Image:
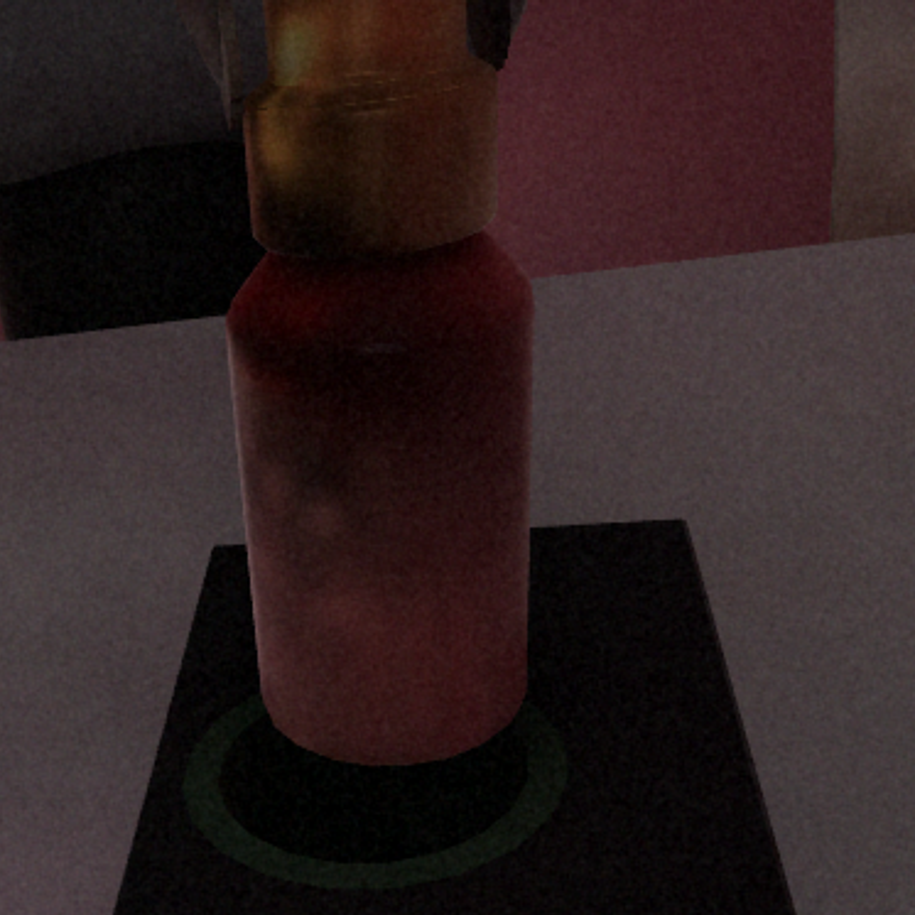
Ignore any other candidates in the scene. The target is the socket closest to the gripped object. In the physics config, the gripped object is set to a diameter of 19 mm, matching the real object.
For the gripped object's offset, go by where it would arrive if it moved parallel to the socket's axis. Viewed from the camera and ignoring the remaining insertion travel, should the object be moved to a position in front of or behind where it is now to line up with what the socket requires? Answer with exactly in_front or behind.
in_front
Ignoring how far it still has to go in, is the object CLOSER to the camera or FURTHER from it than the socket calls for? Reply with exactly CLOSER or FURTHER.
FURTHER
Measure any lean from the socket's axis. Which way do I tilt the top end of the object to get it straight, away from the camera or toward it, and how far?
Toward the camera, 2 degrees
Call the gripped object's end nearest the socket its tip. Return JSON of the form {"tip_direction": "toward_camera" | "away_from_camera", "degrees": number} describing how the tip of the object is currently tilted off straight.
{"tip_direction": "toward_camera", "degrees": 2}
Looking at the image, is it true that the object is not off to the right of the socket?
No
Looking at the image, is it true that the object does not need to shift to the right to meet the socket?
Yes
